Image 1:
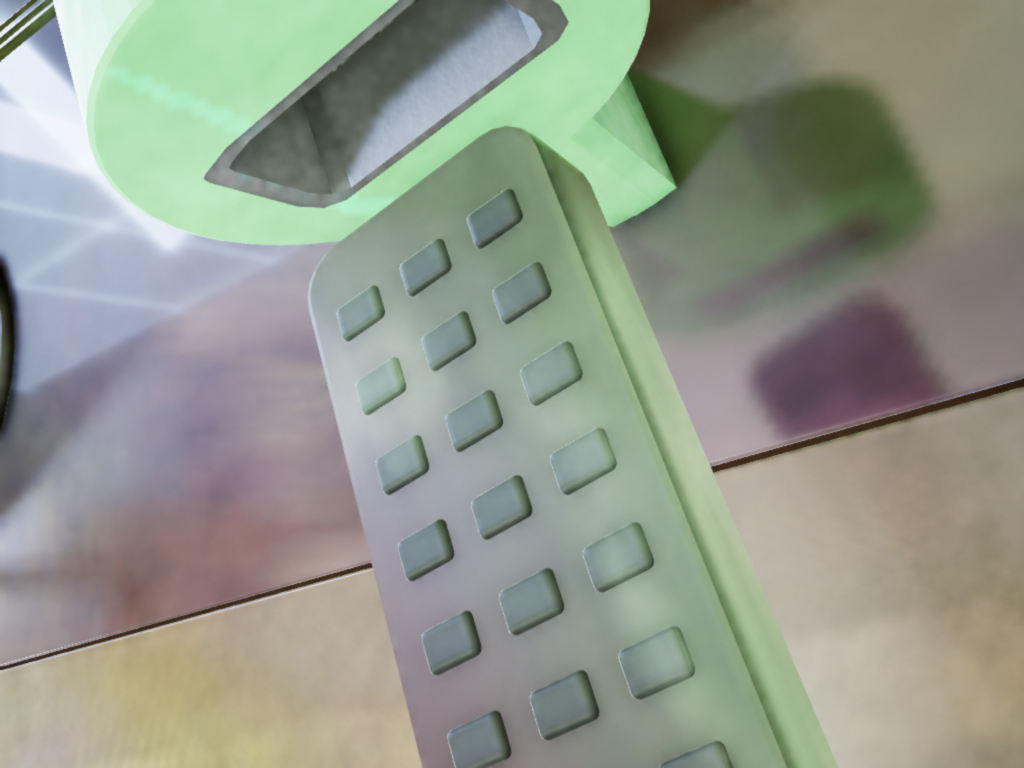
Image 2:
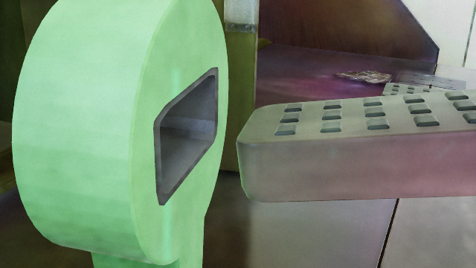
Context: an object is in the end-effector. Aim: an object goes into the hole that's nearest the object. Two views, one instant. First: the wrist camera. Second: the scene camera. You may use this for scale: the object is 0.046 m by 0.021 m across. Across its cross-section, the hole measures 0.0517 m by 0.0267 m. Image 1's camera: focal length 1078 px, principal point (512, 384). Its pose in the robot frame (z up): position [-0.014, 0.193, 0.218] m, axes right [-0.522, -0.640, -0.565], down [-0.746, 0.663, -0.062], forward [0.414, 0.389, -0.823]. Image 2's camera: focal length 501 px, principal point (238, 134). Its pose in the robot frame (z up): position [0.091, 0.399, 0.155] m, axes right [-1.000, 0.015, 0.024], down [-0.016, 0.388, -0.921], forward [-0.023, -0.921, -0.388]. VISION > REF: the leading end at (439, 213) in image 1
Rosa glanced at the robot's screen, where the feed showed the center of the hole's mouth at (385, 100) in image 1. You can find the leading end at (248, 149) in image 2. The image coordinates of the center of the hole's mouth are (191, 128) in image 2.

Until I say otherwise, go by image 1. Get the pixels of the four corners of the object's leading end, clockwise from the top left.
(310, 259), (501, 114), (568, 166), (386, 295)
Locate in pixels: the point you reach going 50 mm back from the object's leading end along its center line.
(532, 492)
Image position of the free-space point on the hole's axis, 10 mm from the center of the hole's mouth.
(403, 152)
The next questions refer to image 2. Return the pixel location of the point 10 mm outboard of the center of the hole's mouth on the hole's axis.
(220, 132)
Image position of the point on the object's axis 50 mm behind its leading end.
(406, 140)
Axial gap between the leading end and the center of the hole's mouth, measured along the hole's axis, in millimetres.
19.9 mm
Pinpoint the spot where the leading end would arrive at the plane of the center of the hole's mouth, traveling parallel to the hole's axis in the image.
(191, 141)
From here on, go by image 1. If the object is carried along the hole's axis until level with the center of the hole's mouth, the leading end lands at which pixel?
(402, 109)
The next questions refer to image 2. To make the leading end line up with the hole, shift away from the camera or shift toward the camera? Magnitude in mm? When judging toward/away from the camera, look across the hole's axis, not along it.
toward, 1.5 mm
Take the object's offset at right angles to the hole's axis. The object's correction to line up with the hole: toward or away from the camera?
Toward
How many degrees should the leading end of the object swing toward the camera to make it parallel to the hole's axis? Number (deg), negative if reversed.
0
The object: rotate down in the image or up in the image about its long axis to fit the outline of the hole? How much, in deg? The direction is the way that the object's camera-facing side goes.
down, 4°
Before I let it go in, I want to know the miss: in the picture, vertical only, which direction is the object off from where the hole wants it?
Down
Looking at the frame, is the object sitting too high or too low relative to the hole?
Too low
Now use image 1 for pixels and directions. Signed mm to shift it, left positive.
2.1 mm
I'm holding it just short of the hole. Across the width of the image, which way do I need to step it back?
To the left.
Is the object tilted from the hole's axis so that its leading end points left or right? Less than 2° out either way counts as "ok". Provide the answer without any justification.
ok
